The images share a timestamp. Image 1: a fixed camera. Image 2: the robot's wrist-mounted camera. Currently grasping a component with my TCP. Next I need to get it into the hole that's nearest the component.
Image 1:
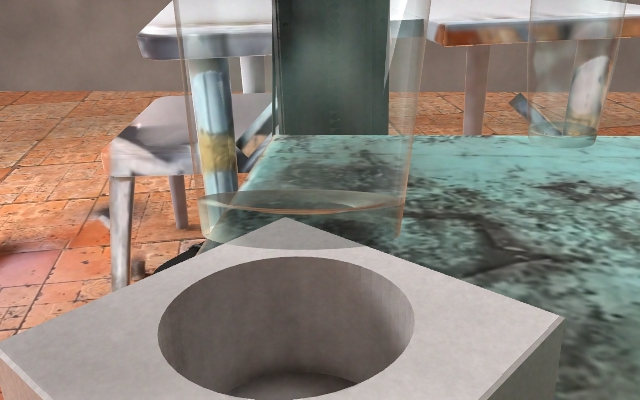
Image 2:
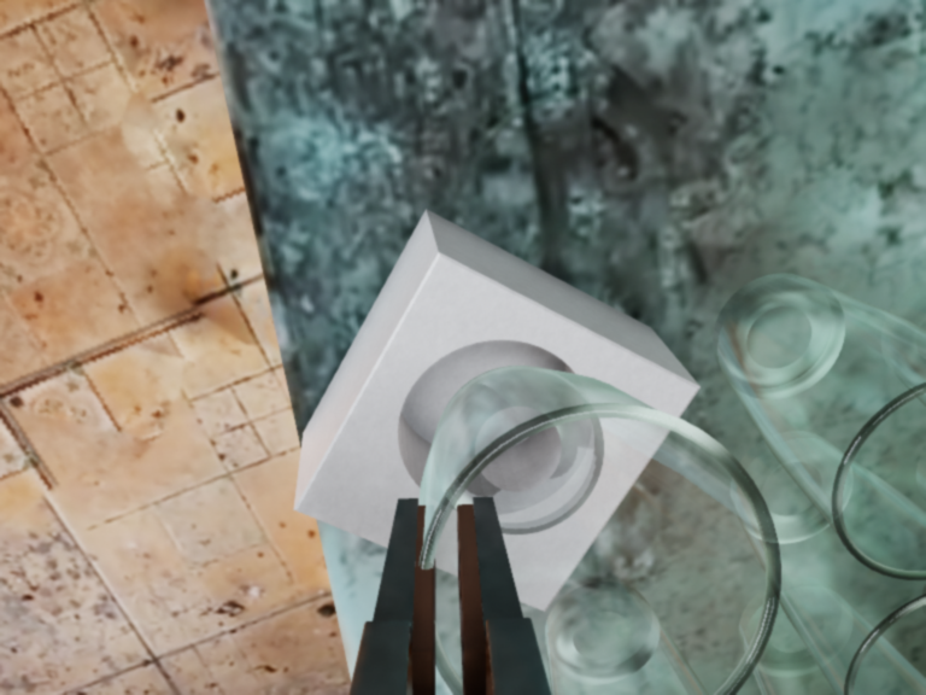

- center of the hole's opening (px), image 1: (287, 314)
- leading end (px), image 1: (301, 231)
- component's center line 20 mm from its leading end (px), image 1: (302, 144)
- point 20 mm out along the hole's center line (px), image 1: (282, 237)
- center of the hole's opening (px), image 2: (496, 431)
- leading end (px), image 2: (515, 444)
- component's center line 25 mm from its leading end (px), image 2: (529, 466)
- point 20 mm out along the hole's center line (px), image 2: (505, 464)
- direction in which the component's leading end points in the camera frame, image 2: [-0.08, -0.11, 0.99]
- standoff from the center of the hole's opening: 19.1 mm
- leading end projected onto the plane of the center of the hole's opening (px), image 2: (505, 414)
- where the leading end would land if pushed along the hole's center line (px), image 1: (304, 303)
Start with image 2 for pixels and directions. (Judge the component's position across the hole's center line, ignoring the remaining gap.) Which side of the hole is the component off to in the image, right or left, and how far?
Right, 4.2 mm
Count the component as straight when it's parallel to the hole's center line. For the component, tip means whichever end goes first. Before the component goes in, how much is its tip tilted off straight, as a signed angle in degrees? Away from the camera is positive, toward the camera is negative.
+15.2°
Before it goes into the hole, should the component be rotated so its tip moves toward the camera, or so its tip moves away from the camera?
It should be rotated so its tip moves toward the camera.
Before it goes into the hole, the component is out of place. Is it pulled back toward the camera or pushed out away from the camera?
Pulled back
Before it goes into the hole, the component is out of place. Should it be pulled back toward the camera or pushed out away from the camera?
Pushed out
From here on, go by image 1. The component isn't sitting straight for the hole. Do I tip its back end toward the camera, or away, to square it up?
Toward
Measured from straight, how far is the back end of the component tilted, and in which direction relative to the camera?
15.2°, away from the camera
